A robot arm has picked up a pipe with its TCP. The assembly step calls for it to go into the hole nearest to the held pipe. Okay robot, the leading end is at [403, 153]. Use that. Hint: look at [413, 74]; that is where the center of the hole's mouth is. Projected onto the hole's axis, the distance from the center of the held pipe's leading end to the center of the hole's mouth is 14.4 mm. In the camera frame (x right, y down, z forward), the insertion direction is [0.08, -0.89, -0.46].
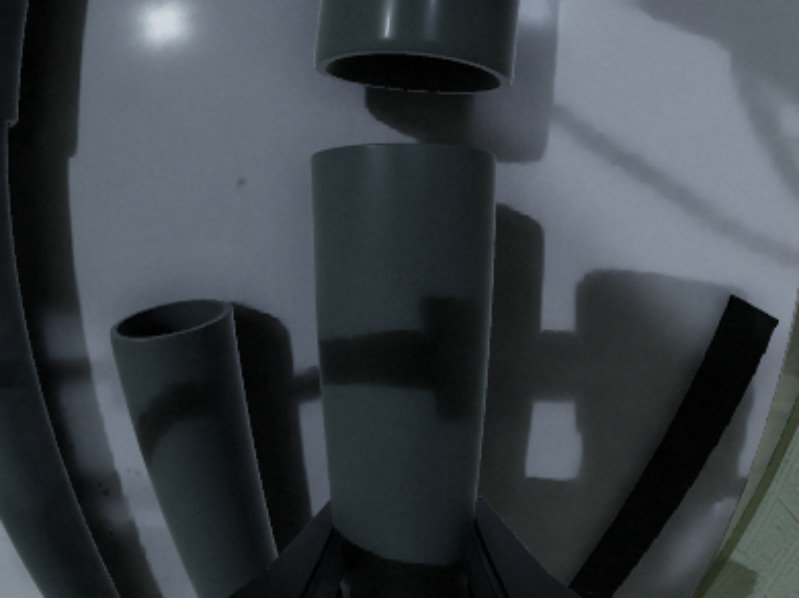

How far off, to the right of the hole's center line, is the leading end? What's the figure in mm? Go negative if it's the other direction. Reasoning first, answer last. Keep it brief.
Leading end at [403, 153], hole at [413, 74]
Gap along the axis ≈ 14.4 mm
Pushed straight in, it lands at [411, 59]
Its miss has a component of 2.5 px left
Scale that way ≈ 6.63 px/mm
Offset = 2.5 / 6.63 = 0.4 mm
Answer: -0.4

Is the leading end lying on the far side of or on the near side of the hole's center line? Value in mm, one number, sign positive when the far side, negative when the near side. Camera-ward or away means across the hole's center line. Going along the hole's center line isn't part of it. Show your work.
Leading end at [403, 153], hole at [413, 74]
Gap along the axis ≈ 14.4 mm
Pushed straight in, it lands at [411, 59]
Its miss has a component of 14.6 px to the near side
Scale that way ≈ 1.37 px/mm
Offset = 14.6 / 1.37 = 10.7 mm
Answer: -10.7

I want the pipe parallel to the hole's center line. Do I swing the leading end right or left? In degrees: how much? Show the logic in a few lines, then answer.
Leading end at [403, 153]
50 mm back along its center line: [403, 461]
If it were straight, that would be at [378, 450]
The difference has a component of 25.5 px right
At about 5.67 px/mm, that's 25.5 / 5.67 = 4.5 mm
Its back end leans asin(4.5 / 50) = 5° that way, so its leading end points left
Answer: Right, 5 deg

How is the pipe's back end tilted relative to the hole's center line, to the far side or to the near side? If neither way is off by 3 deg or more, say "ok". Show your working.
Leading end at [403, 153]
50 mm back along its center line: [403, 461]
If it were straight, that would be at [378, 450]
The difference has a component of 10.2 px to the near side
At about 3.24 px/mm, that's 10.2 / 3.24 = 3.1 mm
Its back end leans asin(3.1 / 50) = 4° that way, so its leading end points to the far side
Answer: Near side
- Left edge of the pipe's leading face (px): [311, 156]
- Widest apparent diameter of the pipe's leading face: 186 px
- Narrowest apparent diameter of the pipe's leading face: 19 px
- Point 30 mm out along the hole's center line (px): [397, 246]
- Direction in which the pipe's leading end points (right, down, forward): [-0.01, -0.92, -0.40]
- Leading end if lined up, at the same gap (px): [405, 156]
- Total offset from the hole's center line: 10.6 mm
